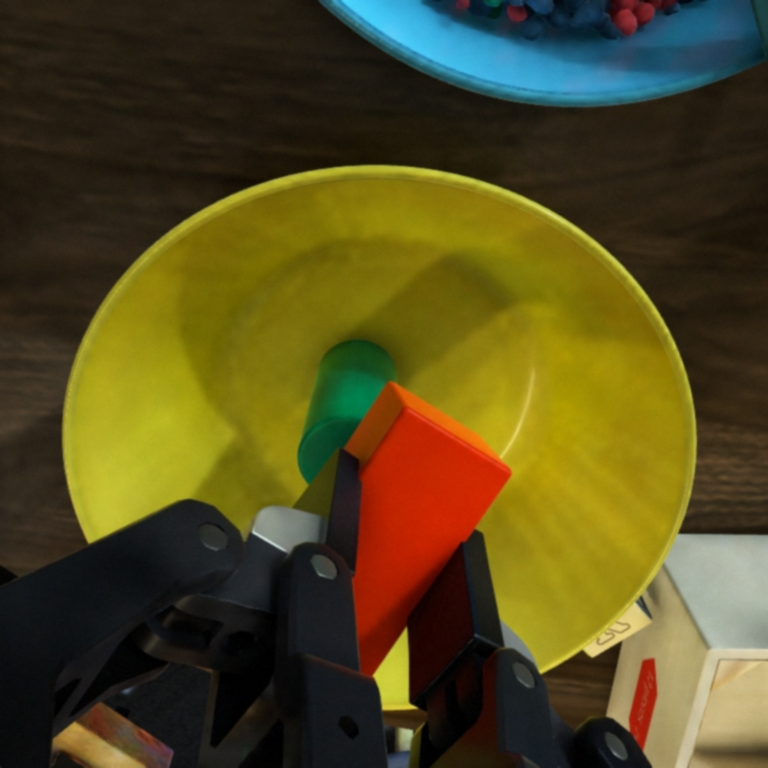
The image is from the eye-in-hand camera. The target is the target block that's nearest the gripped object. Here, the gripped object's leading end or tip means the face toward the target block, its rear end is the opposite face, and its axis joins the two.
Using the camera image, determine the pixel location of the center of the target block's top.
(347, 461)
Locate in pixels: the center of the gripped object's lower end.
(371, 502)
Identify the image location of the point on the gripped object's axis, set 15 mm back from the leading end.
(378, 526)
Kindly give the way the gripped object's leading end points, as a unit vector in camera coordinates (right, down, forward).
[-0.12, -0.21, 0.97]
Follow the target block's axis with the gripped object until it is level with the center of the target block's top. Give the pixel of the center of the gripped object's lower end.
(372, 470)
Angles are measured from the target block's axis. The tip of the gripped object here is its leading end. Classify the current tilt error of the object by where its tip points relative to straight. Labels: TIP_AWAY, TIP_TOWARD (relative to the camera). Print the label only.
TIP_AWAY
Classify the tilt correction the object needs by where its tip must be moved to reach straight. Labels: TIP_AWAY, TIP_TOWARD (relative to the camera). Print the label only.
TIP_TOWARD
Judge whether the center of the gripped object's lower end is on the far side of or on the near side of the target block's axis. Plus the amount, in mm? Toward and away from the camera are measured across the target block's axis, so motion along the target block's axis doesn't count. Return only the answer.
2.2 mm to the far side
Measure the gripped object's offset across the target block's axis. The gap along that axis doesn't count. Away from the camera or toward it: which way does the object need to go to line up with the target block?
toward
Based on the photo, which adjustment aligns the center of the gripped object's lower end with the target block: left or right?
Left
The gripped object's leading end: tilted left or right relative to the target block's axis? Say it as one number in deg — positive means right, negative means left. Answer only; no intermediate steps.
-6.6
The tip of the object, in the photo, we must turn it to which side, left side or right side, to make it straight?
right
